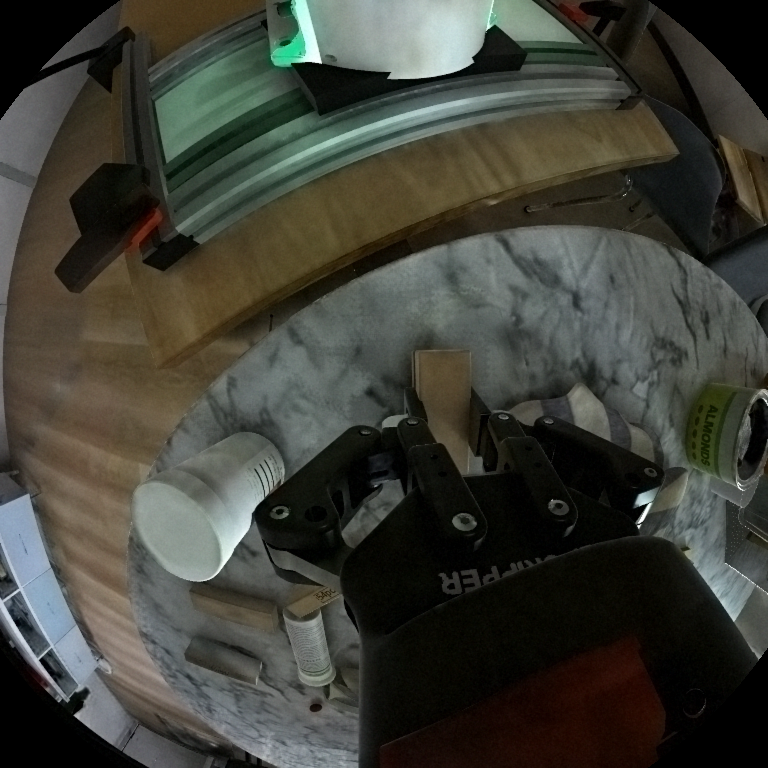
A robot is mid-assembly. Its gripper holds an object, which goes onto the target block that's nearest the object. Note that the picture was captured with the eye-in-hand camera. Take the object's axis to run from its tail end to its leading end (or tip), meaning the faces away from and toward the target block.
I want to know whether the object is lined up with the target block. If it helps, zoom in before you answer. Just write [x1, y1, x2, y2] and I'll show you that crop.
[330, 300, 560, 530]
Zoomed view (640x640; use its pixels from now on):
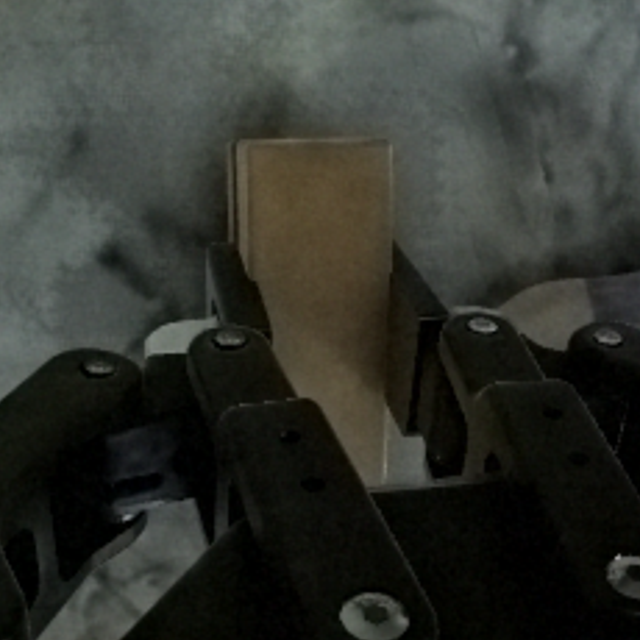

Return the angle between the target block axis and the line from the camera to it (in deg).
14

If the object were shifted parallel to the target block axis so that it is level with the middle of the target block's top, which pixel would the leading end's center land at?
x=295, y=328

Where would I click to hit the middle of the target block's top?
x=298, y=326

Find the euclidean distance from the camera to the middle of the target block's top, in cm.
17.9 cm

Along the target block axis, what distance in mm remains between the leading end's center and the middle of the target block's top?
Unclear when looking along the axis: probably 1 to 20 mm. A look from the side would help.

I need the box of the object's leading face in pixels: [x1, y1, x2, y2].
[235, 136, 370, 526]

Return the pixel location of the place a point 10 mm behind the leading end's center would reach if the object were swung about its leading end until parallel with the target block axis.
x=314, y=353

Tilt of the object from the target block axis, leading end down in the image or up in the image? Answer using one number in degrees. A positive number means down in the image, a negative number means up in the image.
-3

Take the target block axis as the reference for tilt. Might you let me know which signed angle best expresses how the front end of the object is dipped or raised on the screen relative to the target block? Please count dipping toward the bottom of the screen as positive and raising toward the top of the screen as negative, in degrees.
-3°

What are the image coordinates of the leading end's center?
x=305, y=341

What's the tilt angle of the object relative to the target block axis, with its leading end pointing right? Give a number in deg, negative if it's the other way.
-2

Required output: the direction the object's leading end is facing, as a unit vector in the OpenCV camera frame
[-0.03, -0.15, 0.99]
